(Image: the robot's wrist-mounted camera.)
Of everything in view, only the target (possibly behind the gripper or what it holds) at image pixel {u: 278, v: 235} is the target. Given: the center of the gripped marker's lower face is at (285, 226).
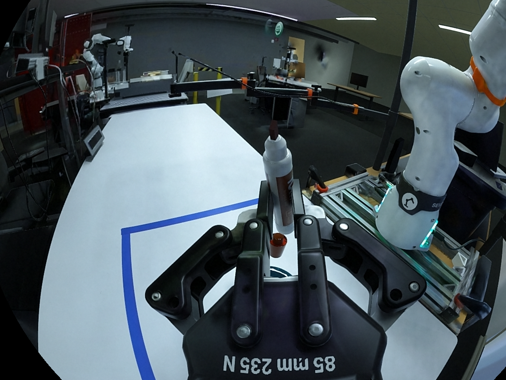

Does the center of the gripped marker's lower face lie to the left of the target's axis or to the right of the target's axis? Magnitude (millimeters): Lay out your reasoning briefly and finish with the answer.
Leading end at (285, 226), target at (278, 235)
Gap along the axis ≈ 14.5 mm
Pushed straight on, it lands at (283, 236)
Its miss has a component of 5.0 px to the right
Scale that way ≈ 1.03 px/mm
Offset = 5.0 / 1.03 = 4.9 mm
Final answer: Right, 4.9 mm
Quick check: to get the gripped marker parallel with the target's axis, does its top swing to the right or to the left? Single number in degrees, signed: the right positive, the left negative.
9
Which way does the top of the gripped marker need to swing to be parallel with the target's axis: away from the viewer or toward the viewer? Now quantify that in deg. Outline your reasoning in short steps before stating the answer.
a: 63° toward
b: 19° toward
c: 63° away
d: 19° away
If it were straight, the gripped marker would be seen about 46° from end-on
It's seen about 27° from end-on
Its top leans 46 - 27 = 19° toward the viewer, so its leading end points away from the viewer
Final answer: d
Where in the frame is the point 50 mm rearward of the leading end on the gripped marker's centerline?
(281, 195)
